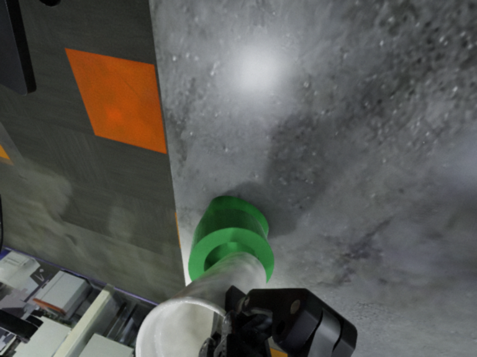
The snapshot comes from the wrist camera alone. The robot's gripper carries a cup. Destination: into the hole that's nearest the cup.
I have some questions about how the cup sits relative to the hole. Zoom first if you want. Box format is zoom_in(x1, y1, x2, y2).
zoom_in(150, 167, 340, 357)
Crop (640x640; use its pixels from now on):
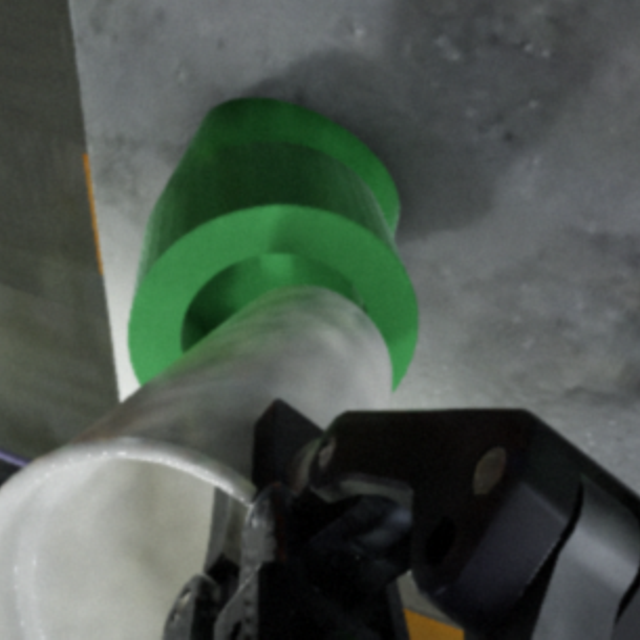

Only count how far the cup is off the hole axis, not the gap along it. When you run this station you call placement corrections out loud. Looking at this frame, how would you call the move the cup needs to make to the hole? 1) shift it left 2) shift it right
1

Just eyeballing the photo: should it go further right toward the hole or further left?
It should go further left.

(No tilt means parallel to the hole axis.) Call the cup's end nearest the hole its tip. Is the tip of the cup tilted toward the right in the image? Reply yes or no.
yes

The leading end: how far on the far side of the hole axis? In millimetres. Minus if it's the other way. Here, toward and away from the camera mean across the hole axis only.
+2.7

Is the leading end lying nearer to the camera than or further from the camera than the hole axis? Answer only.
Further

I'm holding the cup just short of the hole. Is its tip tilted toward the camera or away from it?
Away from the camera.

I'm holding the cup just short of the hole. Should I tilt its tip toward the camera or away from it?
Toward the camera.
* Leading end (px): (307, 367)
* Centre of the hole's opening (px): (275, 336)
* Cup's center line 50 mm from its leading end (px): (271, 431)
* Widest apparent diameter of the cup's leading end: 175 px
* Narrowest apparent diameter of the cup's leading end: 157 px
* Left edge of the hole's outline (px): (181, 351)
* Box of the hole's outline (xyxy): [180, 253, 368, 413]
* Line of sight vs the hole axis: 37 degrees
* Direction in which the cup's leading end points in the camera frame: [0.24, -0.01, 0.97]
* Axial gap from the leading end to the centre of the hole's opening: 17.8 mm
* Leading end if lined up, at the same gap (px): (279, 366)
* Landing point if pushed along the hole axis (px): (302, 337)
